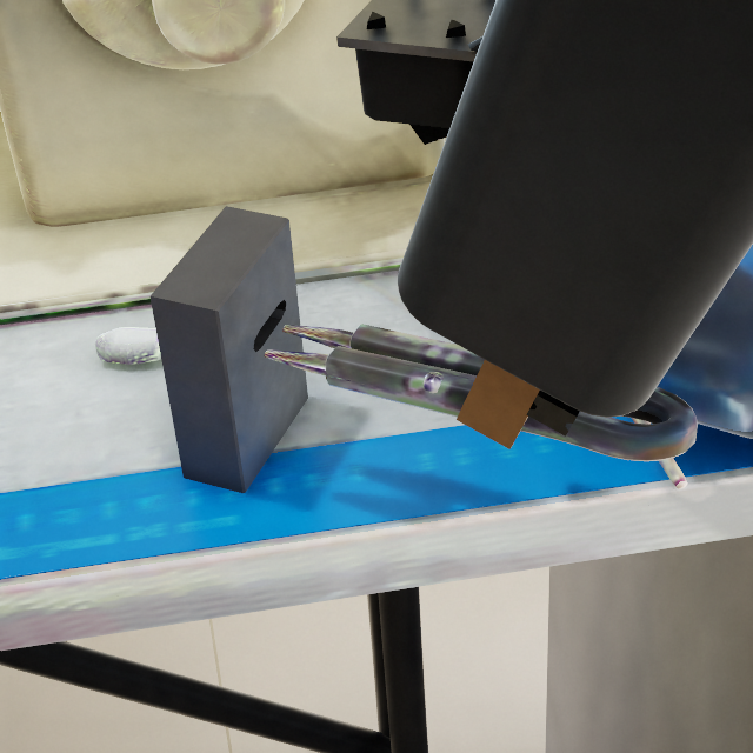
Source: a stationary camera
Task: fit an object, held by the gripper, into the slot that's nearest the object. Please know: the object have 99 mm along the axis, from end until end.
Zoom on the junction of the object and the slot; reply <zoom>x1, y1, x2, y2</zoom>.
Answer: <zoom>160, 100, 610, 550</zoom>
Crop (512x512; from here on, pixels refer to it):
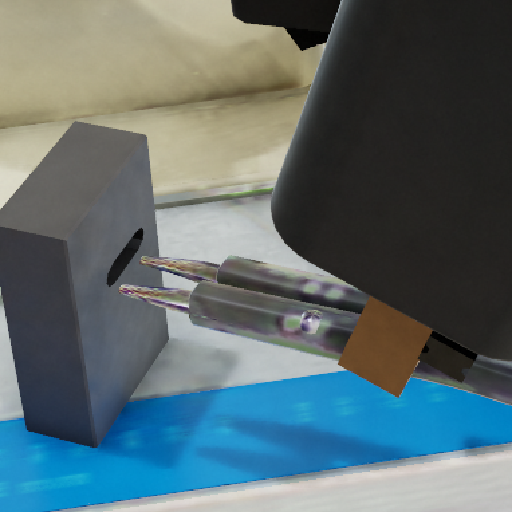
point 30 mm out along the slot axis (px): (256, 285)
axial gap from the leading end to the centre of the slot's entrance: 6.8 mm
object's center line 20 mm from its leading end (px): (220, 294)
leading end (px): (130, 273)
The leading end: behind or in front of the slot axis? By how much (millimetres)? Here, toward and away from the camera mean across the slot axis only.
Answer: 11.6 mm in front
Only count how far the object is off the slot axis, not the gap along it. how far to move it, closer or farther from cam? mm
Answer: farther, 11.6 mm
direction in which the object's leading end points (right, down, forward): [-0.92, -0.22, 0.32]
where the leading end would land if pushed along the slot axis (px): (100, 267)
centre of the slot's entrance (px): (125, 257)
